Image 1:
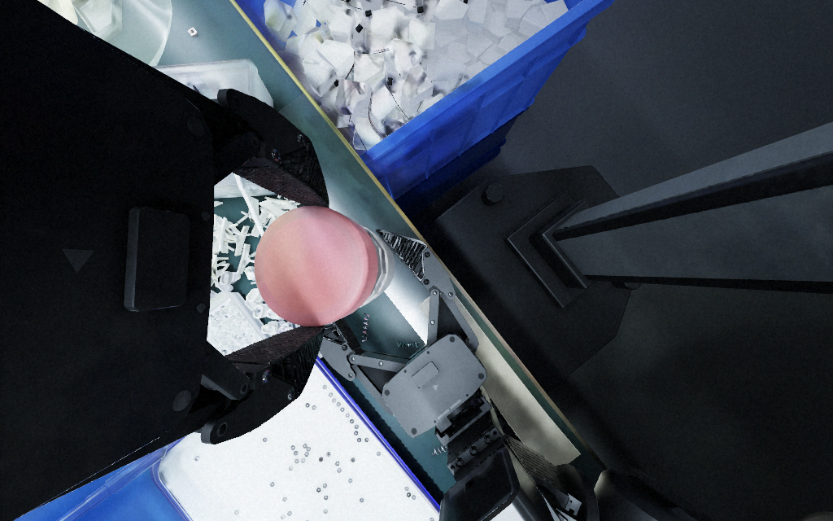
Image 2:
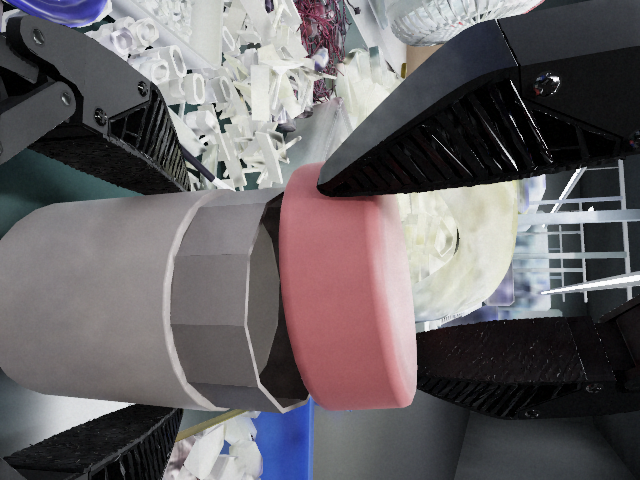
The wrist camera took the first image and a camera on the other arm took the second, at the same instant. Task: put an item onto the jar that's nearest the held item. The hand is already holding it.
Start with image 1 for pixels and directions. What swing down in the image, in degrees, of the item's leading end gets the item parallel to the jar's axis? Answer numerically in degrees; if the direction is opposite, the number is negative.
1
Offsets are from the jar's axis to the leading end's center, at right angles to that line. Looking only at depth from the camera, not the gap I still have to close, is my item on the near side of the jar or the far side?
It's on the far side.
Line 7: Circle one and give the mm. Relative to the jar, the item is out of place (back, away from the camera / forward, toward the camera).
Back, away from the camera, 5 mm
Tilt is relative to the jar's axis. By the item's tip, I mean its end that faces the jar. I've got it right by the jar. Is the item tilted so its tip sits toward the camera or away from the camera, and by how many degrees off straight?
Tip toward the camera, 8°
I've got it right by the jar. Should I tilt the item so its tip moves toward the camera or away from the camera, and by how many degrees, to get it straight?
Tip away from the camera, 8°
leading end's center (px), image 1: (326, 266)
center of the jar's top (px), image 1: (336, 265)
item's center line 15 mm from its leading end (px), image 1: (316, 265)
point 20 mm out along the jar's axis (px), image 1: (327, 265)
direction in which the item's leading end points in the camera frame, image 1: [0.13, 0.03, 0.99]
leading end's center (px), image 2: (320, 284)
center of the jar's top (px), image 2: (299, 297)
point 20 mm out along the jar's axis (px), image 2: (357, 297)
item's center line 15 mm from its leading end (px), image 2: (365, 279)
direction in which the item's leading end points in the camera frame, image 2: [-0.96, 0.14, 0.25]
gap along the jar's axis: 7 mm
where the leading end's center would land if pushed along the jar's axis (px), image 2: (302, 284)
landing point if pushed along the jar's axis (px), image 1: (329, 266)
